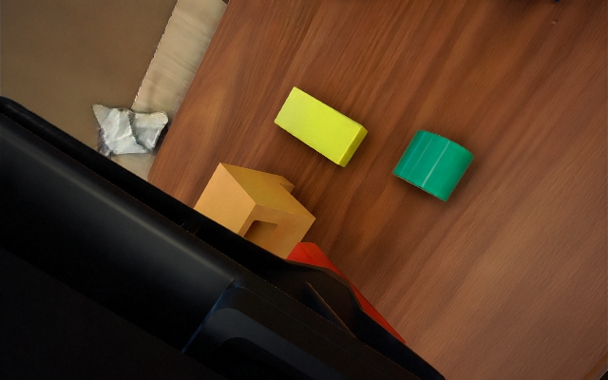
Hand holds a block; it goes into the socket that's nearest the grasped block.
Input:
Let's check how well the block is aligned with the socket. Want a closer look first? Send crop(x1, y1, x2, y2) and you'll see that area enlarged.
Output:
crop(170, 160, 320, 310)
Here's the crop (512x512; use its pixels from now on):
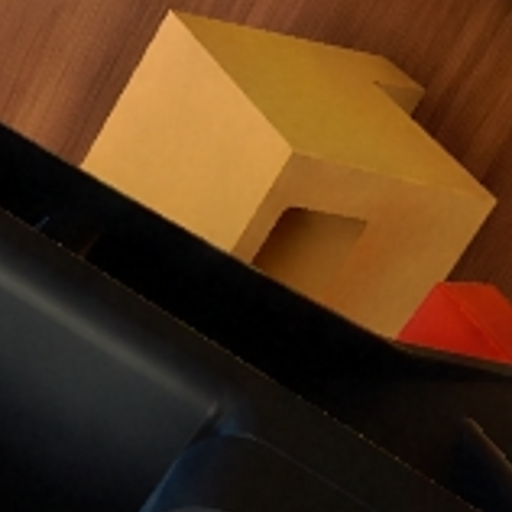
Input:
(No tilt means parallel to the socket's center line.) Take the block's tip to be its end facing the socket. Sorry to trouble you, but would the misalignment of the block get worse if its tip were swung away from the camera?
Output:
No
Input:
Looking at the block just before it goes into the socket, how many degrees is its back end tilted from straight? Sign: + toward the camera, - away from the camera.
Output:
-6°
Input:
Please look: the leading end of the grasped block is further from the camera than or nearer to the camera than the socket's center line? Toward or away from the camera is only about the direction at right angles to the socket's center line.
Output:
further
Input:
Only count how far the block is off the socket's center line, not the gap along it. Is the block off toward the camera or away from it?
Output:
away
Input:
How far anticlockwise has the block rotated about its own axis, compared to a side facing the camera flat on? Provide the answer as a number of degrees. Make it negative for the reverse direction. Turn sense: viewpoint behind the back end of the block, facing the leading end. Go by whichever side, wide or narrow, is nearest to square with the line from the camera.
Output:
29
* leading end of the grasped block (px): (411,351)
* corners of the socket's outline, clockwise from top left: (287,204), (370,221), (268,378), (179,376)
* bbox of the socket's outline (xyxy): [179, 204, 370, 378]
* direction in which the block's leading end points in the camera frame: [-0.60, -0.58, 0.55]
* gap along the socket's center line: 17.3 mm
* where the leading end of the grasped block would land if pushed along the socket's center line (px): (351,278)
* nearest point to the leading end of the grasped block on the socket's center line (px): (335,375)
